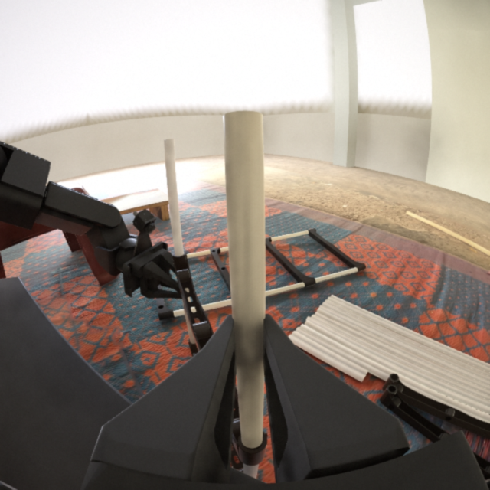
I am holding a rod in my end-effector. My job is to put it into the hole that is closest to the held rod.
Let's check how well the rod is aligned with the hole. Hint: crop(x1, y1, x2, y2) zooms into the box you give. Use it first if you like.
crop(220, 380, 320, 480)
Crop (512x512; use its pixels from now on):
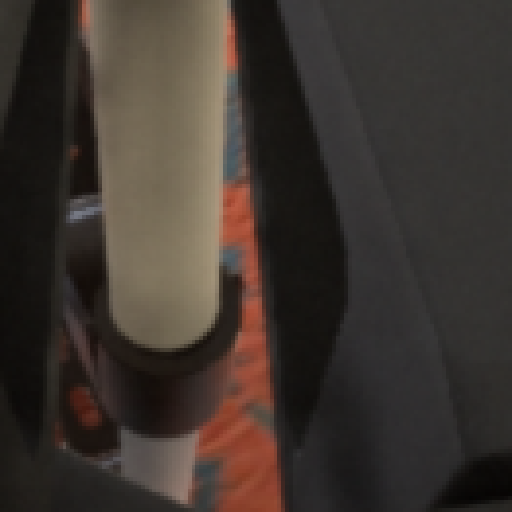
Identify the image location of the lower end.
(164, 307)
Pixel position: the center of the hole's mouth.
(167, 311)
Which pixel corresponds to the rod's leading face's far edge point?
(166, 265)
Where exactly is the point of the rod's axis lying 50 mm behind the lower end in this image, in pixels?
(159, 78)
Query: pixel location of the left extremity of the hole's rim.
(114, 309)
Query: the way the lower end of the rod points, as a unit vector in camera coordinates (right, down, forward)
[0.03, 0.96, 0.28]
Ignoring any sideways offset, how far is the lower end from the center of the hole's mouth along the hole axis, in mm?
1.7 mm
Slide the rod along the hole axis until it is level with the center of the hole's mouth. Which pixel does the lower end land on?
(164, 311)
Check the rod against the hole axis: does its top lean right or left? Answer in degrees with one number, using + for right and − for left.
-2
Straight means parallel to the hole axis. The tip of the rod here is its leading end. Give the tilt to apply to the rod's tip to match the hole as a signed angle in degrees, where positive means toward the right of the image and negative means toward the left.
-2°
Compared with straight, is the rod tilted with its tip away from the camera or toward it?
It's tilted with its tip toward the camera.
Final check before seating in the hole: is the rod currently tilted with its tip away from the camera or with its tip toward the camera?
It is tilted with its tip 9° toward the camera.
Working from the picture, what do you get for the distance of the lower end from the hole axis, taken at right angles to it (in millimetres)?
0.4 mm
